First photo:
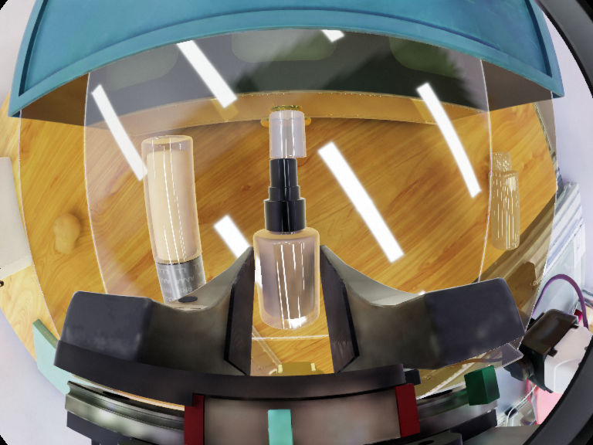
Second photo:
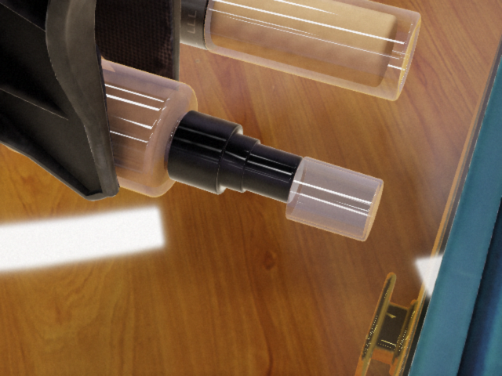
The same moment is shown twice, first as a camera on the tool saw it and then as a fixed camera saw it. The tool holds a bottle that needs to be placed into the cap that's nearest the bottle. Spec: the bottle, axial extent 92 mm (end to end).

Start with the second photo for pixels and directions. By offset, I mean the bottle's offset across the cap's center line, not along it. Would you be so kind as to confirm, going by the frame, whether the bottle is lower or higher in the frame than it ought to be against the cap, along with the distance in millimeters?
Higher, 2.0 mm
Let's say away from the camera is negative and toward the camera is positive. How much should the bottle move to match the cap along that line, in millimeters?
+1.9 mm
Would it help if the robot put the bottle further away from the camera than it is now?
No
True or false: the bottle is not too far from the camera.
False
